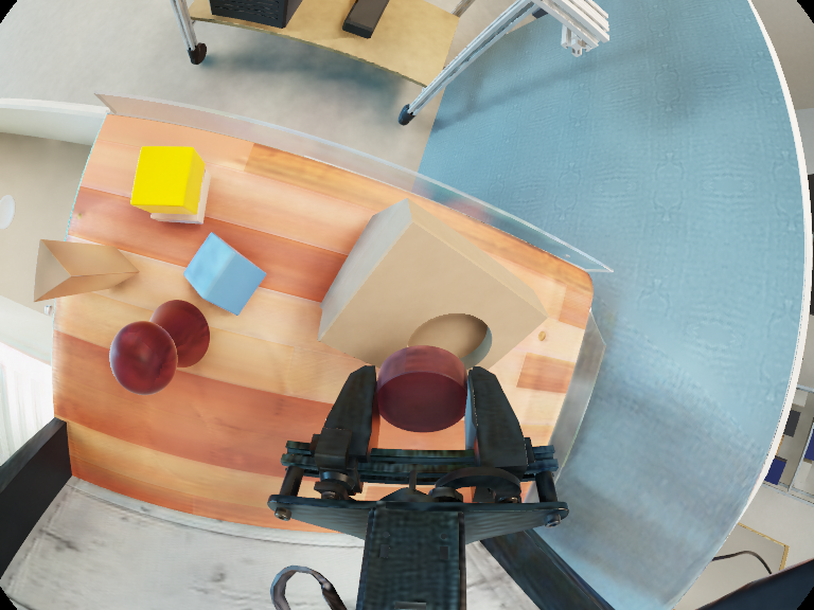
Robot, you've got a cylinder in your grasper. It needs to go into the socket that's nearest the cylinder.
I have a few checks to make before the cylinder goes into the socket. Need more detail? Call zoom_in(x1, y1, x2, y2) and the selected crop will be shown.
zoom_in(320, 200, 590, 470)
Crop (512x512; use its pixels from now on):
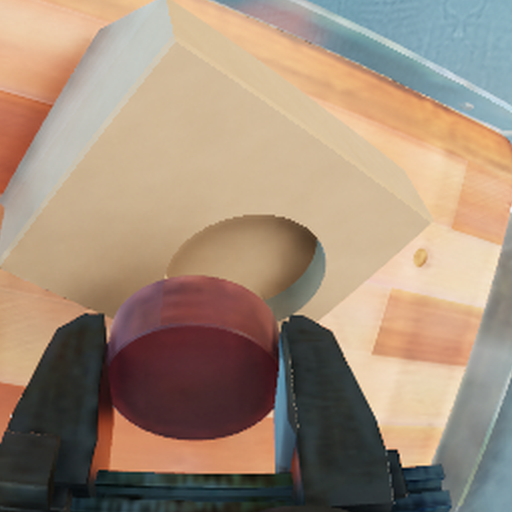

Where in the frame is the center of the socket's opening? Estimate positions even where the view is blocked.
(246, 278)

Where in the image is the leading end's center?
(194, 338)

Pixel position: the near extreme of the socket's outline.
(237, 216)

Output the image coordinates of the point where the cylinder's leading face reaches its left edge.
(113, 346)

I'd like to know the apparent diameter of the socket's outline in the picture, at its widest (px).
164 px

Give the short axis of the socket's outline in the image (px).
114 px

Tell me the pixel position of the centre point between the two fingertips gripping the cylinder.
(194, 352)

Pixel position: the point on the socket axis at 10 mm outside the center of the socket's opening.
(253, 306)

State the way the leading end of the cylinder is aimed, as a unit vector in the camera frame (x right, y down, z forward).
[0.05, -0.53, 0.84]

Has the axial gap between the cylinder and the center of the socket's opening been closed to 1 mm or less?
no

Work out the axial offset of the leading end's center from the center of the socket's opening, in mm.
16.8 mm

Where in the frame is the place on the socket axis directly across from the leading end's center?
(257, 326)

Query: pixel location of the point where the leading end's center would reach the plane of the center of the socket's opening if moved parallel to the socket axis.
(188, 289)

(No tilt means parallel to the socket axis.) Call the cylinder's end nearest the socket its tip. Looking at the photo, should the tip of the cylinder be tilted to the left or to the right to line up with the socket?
To the left.

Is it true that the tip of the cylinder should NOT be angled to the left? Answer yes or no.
no

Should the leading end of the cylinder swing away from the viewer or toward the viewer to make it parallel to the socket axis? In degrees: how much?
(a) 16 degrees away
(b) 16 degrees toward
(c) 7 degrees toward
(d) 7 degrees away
c

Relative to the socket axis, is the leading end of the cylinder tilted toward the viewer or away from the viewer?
away
